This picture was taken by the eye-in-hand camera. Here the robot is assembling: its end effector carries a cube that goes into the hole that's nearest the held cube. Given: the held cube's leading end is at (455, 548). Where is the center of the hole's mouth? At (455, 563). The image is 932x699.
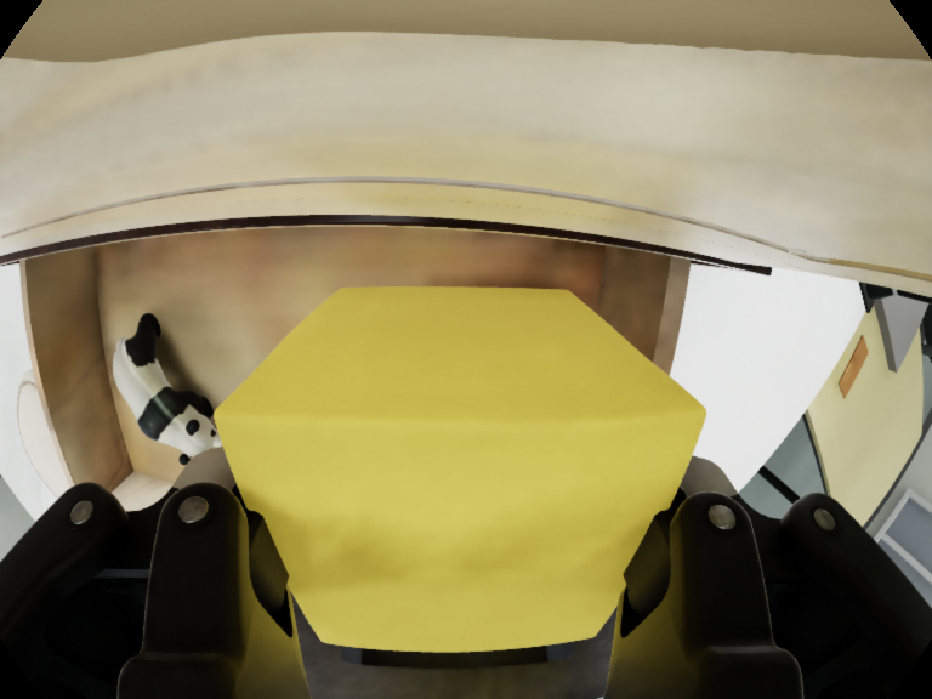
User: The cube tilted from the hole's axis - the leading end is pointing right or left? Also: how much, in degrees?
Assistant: 3° right
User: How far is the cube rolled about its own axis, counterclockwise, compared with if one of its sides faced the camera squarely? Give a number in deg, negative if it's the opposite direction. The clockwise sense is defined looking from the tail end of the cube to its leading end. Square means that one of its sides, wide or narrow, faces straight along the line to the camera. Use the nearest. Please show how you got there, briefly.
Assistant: Across its leading end, its midline runs from (343, 544) to (565, 541)
Square to the camera, that would run from (344, 541) to (566, 544)
So it's rolled about 2° counterclockwise
Final answer: 2
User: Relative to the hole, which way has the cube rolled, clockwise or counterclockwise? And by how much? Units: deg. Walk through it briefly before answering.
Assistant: Across its leading end, its midline runs from (343, 544) to (565, 541)
Matched to the hole, that would run from (343, 544) to (565, 541)
So it's rolled about 0°
Final answer: 0°
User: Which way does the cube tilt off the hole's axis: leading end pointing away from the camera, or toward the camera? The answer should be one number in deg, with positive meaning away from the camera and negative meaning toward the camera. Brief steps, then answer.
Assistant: If it were straight, the cube would be seen about 21° from end-on
It's seen about 37° from end-on
Its tail end leans 37 - 21 = 16° away from the camera, so its leading end points toward the camera
Final answer: -16
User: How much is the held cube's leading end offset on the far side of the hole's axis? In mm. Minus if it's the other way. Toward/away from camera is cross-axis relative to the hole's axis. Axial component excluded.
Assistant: 0.1
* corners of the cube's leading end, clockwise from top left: (362, 472), (543, 471), (595, 639), (320, 645)
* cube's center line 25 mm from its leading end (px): (455, 480)
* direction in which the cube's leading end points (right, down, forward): [-0.02, 0.92, 0.38]
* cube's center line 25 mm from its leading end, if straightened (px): (459, 505)
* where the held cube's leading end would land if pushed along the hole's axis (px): (453, 562)
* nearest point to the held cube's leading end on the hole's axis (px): (457, 549)
